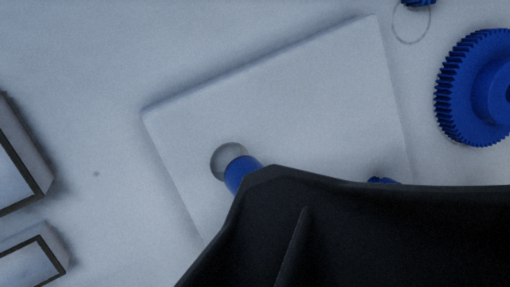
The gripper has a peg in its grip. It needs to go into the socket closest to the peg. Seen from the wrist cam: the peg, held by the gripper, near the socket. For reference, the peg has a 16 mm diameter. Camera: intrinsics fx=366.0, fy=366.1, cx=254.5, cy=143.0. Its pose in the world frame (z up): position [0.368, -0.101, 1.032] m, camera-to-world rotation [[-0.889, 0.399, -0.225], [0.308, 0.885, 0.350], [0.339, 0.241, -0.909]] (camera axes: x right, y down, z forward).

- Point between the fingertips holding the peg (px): [273, 188]
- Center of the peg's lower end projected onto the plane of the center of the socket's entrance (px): [236, 168]
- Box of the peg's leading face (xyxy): [223, 155, 262, 193]
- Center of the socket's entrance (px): [230, 162]
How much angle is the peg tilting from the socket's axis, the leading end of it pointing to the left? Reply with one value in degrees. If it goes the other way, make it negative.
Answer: 1.6
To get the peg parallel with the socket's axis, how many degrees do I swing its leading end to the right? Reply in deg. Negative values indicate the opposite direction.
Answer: 1.6
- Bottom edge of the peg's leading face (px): [242, 193]
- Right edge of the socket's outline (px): [250, 160]
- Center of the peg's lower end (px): [243, 174]
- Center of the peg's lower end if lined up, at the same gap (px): [236, 169]
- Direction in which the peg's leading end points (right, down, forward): [-0.37, -0.28, 0.89]
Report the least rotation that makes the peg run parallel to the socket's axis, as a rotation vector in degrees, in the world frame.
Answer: [3, 1, 0]
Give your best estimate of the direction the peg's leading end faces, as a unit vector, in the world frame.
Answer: [0.01, -0.05, -1.00]
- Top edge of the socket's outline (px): [230, 142]
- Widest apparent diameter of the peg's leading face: 41 px
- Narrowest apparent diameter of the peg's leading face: 36 px
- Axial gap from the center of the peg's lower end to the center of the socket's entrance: 8.2 mm
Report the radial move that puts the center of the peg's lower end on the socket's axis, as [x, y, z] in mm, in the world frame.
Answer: [1.5, -3.2, 0.0]
